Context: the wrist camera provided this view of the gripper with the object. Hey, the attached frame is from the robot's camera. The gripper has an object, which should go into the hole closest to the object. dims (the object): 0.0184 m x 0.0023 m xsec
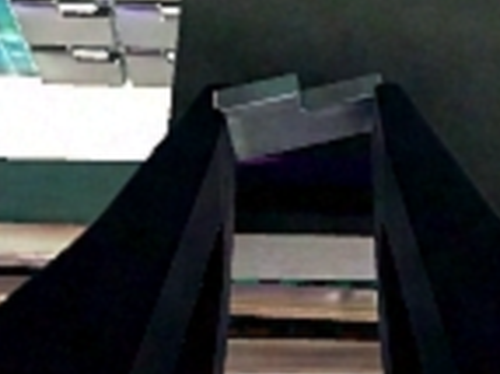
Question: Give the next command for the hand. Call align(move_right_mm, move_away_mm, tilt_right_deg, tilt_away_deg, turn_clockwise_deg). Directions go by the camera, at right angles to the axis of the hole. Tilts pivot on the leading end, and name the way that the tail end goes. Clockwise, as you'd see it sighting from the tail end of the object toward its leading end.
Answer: align(2.6, -1.9, 3, 4, 13)
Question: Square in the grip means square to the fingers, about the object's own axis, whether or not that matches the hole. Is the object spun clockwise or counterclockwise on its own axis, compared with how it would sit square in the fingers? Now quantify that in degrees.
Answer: counterclockwise, 12 deg
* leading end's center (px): [304, 136]
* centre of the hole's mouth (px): [317, 184]
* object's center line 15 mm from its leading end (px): [302, 98]
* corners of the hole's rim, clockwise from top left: [231, 156], [402, 160], [405, 212], [228, 209]
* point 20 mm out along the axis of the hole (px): [327, 131]
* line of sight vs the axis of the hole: 16 deg
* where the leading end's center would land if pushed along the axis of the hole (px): [300, 166]
